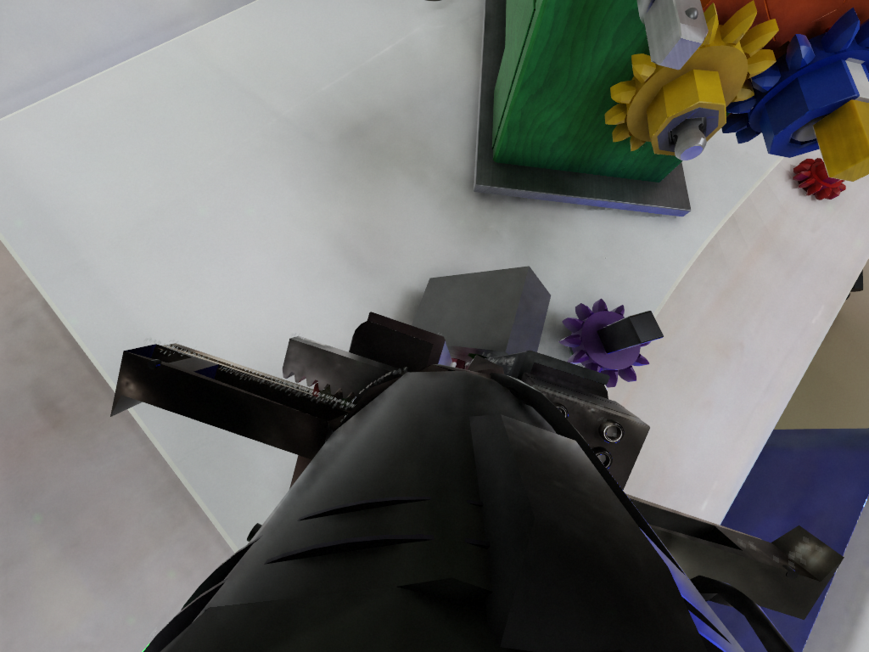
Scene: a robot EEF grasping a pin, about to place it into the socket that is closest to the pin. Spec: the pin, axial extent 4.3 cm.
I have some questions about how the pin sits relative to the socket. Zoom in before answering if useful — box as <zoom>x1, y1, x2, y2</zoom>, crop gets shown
<zoom>400, 300, 510, 410</zoom>
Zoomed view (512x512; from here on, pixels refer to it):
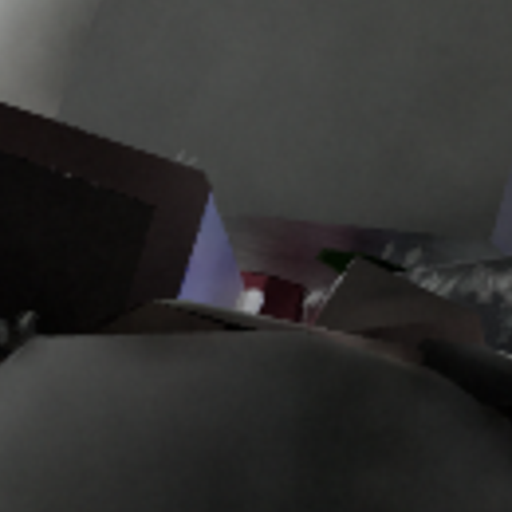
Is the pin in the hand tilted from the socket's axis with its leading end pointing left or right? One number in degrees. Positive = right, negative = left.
-0.9
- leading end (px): (280, 284)
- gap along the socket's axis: 1.7 mm
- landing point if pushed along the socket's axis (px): (284, 271)
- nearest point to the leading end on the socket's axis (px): (371, 288)
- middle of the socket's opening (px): (376, 273)
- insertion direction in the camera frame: [0.33, -0.90, 0.29]
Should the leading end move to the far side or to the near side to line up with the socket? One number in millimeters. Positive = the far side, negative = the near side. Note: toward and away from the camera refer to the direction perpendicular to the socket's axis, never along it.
-13.2
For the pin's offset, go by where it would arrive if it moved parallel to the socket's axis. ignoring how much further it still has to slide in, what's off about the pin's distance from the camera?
it's too far
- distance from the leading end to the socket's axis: 16.4 mm
